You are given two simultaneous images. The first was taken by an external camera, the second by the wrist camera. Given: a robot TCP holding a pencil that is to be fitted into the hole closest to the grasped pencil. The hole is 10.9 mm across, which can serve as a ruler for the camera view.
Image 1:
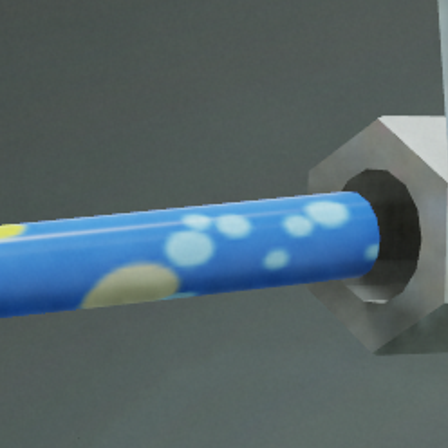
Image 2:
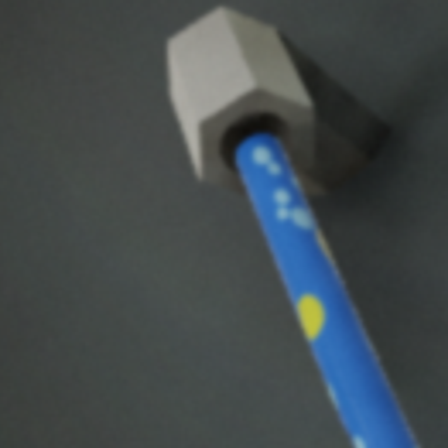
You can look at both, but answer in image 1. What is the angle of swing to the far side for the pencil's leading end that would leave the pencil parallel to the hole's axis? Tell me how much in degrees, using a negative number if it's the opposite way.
5
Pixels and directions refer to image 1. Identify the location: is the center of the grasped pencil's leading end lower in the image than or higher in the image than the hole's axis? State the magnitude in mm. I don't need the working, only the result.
0 mm
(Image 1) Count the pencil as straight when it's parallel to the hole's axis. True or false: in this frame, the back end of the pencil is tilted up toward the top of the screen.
False
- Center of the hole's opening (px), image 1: [375, 235]
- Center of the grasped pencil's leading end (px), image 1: [354, 234]
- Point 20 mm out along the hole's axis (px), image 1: [185, 238]
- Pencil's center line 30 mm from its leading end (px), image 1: [45, 267]
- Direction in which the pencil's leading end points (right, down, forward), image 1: [0.85, -0.04, 0.52]
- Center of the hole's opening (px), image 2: [257, 144]
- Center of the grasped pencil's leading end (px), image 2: [259, 153]
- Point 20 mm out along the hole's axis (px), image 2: [290, 222]
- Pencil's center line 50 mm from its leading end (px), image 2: [366, 404]
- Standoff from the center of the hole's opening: 2 mm
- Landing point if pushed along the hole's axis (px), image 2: [255, 145]
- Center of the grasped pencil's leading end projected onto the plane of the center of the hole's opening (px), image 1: [373, 233]
